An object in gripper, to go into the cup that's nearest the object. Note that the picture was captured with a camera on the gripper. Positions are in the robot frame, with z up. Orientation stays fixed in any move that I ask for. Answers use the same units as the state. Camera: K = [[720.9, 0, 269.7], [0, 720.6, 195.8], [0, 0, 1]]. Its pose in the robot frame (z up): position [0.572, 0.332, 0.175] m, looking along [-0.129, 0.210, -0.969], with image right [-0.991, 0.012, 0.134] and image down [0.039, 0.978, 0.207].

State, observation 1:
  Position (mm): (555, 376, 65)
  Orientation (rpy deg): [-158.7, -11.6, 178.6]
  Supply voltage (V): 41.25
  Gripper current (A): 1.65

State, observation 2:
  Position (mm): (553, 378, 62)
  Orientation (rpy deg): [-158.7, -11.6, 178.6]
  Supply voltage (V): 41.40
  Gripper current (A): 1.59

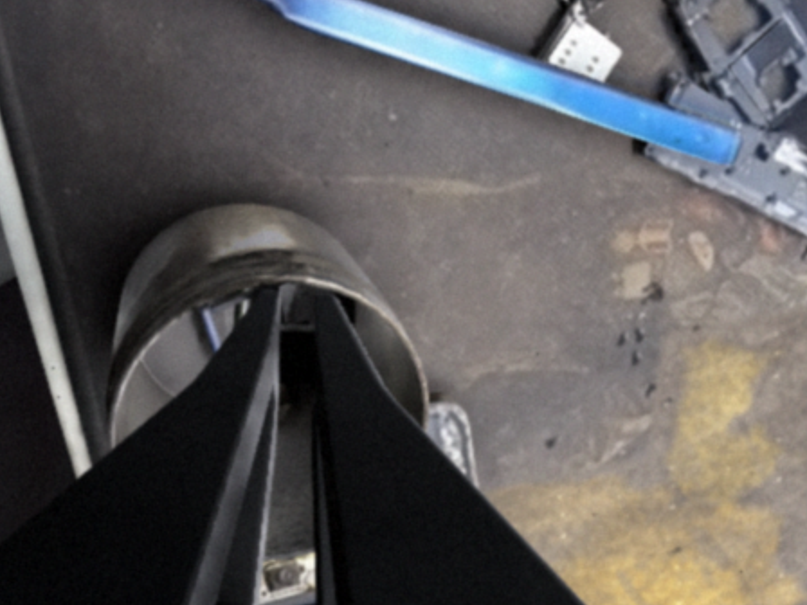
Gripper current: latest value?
1.59 A
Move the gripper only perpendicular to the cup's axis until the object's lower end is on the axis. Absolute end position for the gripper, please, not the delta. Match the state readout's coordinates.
(557, 393, 62)
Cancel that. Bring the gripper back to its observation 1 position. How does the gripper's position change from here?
(2, -2, 3)
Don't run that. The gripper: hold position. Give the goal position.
(553, 378, 62)
